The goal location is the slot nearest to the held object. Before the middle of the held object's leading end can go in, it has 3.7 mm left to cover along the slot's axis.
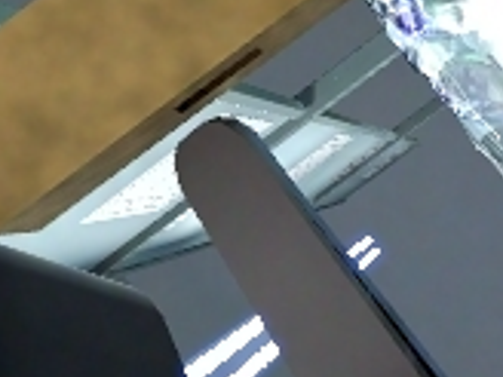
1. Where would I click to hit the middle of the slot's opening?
[218, 80]

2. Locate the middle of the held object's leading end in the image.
[197, 130]

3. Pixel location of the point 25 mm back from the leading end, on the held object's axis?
[336, 328]

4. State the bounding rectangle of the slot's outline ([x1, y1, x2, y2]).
[172, 46, 263, 113]

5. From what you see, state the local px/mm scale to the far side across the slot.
1.8

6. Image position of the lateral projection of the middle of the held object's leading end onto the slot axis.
[237, 107]

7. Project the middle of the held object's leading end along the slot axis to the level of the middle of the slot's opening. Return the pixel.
[178, 102]

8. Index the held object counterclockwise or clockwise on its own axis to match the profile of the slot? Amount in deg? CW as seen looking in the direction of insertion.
Clockwise, 20.3°

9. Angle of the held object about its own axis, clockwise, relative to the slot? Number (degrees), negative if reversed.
-20.3
